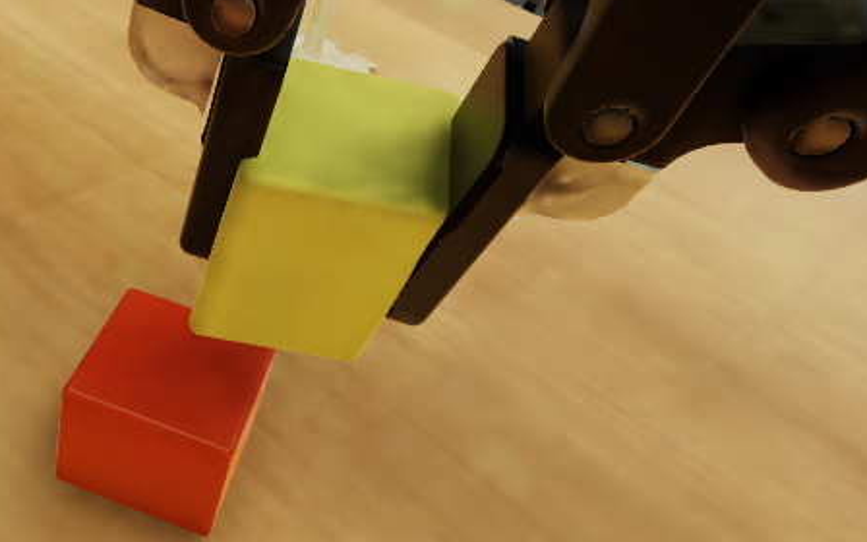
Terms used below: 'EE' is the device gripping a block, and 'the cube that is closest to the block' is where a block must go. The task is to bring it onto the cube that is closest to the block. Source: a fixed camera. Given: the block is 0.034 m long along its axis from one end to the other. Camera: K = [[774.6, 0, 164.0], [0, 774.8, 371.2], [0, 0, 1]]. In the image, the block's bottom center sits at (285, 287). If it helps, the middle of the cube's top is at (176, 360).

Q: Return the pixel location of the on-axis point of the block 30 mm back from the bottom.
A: (349, 153)

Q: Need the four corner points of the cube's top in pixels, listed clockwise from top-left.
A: (128, 282), (281, 334), (235, 454), (59, 389)

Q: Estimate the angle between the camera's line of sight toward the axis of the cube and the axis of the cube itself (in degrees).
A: 44.3°

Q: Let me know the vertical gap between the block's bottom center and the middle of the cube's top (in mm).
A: 18.8 mm

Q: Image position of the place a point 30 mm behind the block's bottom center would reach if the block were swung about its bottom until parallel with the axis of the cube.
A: (334, 131)

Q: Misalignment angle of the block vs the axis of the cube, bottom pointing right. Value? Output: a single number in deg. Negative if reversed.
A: -5.0

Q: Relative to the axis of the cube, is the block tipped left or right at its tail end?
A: right

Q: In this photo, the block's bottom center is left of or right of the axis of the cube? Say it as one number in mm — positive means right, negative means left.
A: 15.7

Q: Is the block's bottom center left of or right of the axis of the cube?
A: right

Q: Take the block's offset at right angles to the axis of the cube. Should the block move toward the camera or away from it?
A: toward

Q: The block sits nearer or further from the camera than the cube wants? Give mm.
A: Further, 5.2 mm.

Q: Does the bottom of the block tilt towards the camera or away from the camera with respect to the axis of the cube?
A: away

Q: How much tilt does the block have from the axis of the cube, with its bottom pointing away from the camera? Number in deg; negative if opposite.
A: 8.2
